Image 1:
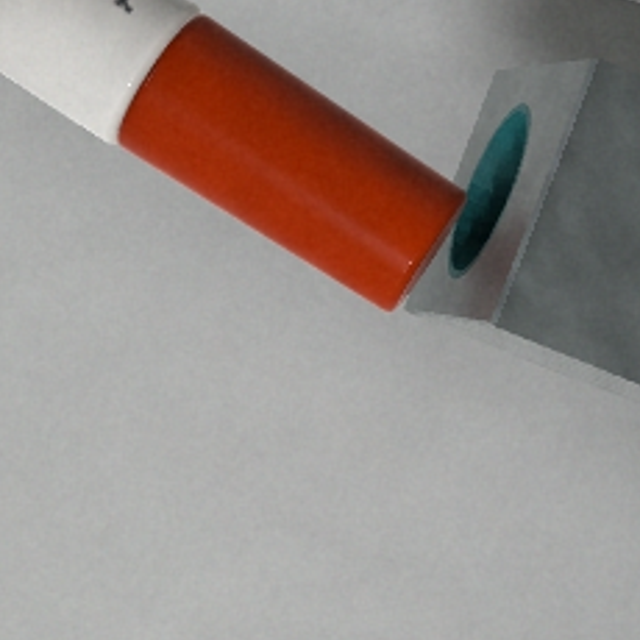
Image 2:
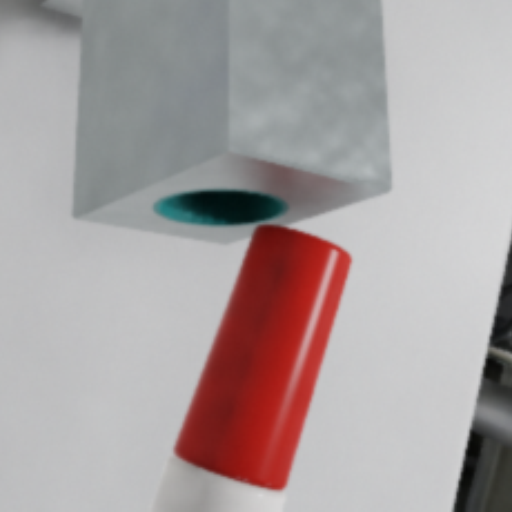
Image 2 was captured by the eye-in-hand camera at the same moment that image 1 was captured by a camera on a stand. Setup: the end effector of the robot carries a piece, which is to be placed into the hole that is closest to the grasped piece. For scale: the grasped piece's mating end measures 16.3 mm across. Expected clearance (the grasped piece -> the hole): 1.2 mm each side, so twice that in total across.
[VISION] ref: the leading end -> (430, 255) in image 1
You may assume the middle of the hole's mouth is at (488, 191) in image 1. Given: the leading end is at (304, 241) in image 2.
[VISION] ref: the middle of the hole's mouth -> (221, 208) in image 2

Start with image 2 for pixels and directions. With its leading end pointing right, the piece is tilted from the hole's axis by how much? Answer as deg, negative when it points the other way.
19
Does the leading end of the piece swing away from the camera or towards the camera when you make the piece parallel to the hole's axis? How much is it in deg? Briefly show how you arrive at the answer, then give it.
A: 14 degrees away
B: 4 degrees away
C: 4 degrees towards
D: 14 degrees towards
If it were straight, the piece would be seen about 76° from end-on
It's seen about 80° from end-on
Its back end leans 80 - 76 = 4° away from the camera, so its leading end points towards the camera
Answer: B
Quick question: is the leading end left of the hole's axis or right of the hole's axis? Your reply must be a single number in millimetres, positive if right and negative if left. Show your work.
Leading end at (304, 241), hole at (221, 208)
Gap along the axis ≈ 5.3 mm
Pushed straight in, it lands at (303, 207)
Its miss has a component of 82.3 px right
Scale that way ≈ 6.59 px/mm
Offset = 82.3 / 6.59 = 12.5 mm
Answer: 12.5
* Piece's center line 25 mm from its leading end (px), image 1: (235, 127)
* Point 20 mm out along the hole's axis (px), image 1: (321, 122)
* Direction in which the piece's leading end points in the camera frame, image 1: [0.83, 0.55, -0.12]
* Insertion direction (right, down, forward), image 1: [0.92, 0.36, 0.16]
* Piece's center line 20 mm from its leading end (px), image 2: (261, 369)
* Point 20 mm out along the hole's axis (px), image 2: (221, 341)
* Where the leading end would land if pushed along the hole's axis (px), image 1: (476, 273)
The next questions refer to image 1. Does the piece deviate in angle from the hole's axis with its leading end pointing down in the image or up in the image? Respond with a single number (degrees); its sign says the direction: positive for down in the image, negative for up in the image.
11
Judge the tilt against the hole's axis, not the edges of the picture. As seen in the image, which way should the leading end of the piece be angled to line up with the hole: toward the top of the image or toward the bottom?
top
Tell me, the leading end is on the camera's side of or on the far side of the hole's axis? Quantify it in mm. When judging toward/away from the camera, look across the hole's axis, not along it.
8.9 mm to the camera's side
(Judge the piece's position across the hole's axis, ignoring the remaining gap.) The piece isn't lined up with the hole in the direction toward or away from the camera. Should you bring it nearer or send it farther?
Farther
